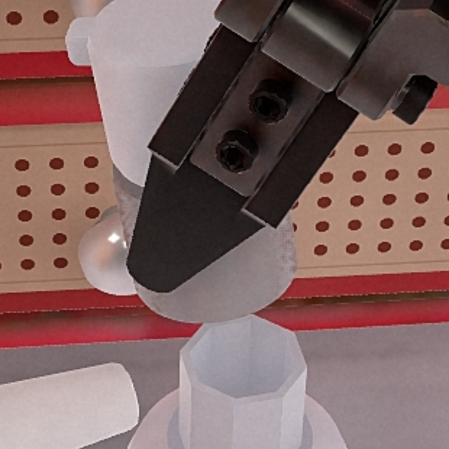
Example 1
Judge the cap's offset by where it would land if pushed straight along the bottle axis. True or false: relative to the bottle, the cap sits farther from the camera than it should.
False
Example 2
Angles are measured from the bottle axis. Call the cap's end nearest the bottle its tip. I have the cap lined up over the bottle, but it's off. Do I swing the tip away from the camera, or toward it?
Away from the camera.
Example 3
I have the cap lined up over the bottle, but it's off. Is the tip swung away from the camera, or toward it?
Toward the camera.
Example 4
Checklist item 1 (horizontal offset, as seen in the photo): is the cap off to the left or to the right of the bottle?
Left
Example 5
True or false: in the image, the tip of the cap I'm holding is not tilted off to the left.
True
